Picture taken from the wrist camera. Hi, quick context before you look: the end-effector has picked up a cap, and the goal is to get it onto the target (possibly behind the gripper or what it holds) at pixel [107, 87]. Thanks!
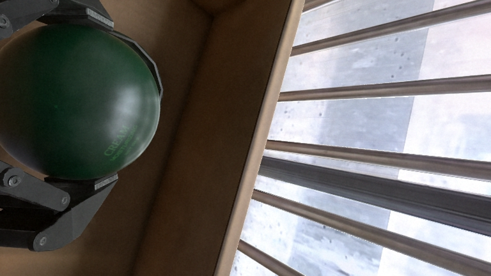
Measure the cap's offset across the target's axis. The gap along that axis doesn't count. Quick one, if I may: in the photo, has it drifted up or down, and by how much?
Down, 11.7 mm
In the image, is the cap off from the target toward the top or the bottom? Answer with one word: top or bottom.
bottom
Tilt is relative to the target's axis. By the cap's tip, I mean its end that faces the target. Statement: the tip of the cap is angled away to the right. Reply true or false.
true
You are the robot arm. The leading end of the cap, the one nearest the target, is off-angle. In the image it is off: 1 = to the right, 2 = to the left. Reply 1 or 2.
1
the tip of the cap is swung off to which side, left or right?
right
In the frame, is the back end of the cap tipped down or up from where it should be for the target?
down
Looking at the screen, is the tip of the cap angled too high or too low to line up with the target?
Too high
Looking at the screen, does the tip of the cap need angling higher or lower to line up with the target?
Lower
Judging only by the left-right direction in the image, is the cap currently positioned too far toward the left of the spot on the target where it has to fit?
Yes
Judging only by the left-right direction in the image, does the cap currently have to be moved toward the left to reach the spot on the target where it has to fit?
No
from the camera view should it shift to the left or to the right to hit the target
to the right
